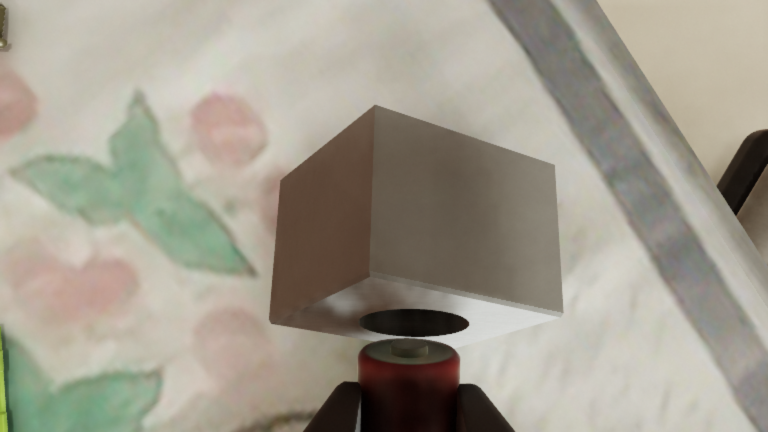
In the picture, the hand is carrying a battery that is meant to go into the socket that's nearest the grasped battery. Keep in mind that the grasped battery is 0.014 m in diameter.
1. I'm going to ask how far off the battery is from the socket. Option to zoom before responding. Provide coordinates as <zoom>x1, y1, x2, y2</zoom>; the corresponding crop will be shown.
<zoom>270, 202, 500, 432</zoom>
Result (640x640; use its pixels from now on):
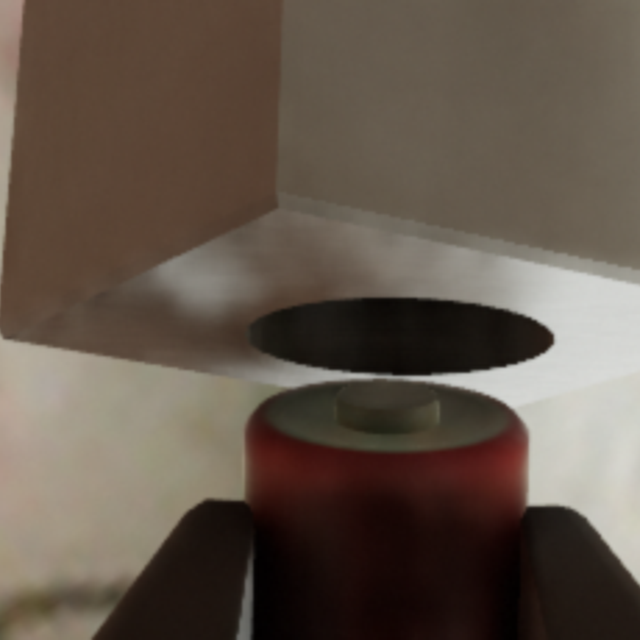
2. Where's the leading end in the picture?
(387, 391)
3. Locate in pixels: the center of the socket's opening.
(399, 338)
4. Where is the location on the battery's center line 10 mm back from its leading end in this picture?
(383, 586)
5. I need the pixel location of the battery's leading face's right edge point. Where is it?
(524, 394)
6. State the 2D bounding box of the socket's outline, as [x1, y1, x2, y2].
[246, 297, 554, 375]
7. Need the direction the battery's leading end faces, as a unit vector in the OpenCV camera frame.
[0.02, -0.99, -0.12]
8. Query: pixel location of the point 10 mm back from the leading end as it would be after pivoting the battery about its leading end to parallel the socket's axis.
(384, 598)
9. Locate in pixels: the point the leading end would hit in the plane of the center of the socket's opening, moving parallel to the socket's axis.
(388, 331)
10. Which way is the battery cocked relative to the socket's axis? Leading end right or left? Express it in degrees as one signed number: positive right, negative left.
0.4
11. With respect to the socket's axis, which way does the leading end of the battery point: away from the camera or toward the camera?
toward
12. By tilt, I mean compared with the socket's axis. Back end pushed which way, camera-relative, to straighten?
Toward the camera.
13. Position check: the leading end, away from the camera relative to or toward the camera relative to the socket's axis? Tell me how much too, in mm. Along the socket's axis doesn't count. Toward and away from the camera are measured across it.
toward, 1.5 mm
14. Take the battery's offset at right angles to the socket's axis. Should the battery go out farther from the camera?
Yes
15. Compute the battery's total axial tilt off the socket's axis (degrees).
29.2°
